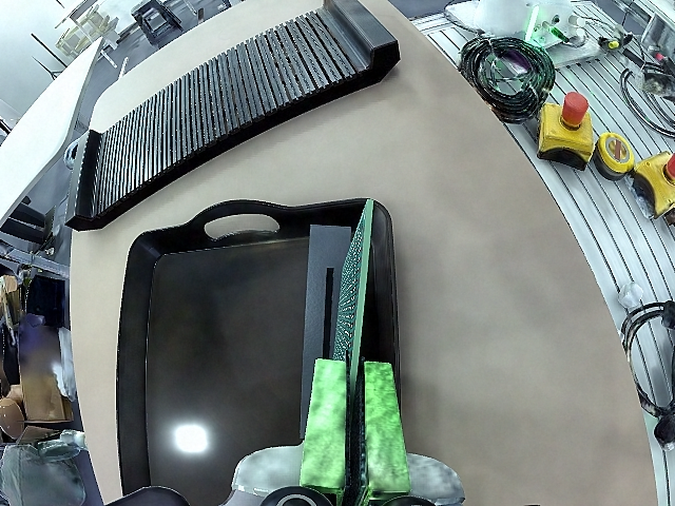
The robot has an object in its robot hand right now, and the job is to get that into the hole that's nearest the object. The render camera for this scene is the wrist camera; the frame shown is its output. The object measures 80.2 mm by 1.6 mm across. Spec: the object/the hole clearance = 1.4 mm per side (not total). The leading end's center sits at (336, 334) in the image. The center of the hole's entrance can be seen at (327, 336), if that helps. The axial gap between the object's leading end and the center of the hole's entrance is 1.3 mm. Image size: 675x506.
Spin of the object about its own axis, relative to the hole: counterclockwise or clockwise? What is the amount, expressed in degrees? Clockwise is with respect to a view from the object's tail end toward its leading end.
Clockwise, 3°

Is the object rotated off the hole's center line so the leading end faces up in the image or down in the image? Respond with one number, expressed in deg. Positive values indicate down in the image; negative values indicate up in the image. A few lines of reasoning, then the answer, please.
Leading end at (336, 334)
50 mm back along its center line: (340, 341)
If it were straight, that would be at (342, 340)
The difference has a component of 1.5 px down in the image
At about 2.24 px/mm, that's 1.5 / 2.24 = 0.7 mm
Its tail end leans asin(0.7 / 50) = 1° that way, so its leading end points up in the image
Answer: -1

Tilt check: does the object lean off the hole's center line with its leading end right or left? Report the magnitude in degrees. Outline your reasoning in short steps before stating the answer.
Leading end at (336, 334)
50 mm back along its center line: (340, 341)
If it were straight, that would be at (342, 340)
The difference has a component of 1.7 px left
At about 2.27 px/mm, that's 1.7 / 2.27 = 0.7 mm
Its tail end leans asin(0.7 / 50) = 1° that way, so its leading end points right
Answer: Right, 1°

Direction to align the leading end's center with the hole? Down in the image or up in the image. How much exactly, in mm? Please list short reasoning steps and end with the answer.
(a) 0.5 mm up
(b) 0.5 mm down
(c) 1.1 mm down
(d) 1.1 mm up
Leading end at (336, 334), hole at (327, 336)
Gap along the axis ≈ 1.3 mm
Pushed straight in, it lands at (336, 334)
Its miss has a component of 1.8 px up in the image
Scale that way ≈ 1.66 px/mm
Offset = 1.8 / 1.66 = 1.1 mm
Answer: c

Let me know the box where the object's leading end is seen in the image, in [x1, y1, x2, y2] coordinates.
[328, 268, 345, 400]

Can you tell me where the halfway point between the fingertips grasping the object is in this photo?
(349, 390)

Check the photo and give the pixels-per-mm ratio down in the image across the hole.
1.7

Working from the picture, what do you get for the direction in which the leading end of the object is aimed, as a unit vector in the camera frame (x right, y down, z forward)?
[-0.04, 0.19, 0.98]

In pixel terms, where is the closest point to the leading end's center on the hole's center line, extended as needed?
(327, 336)
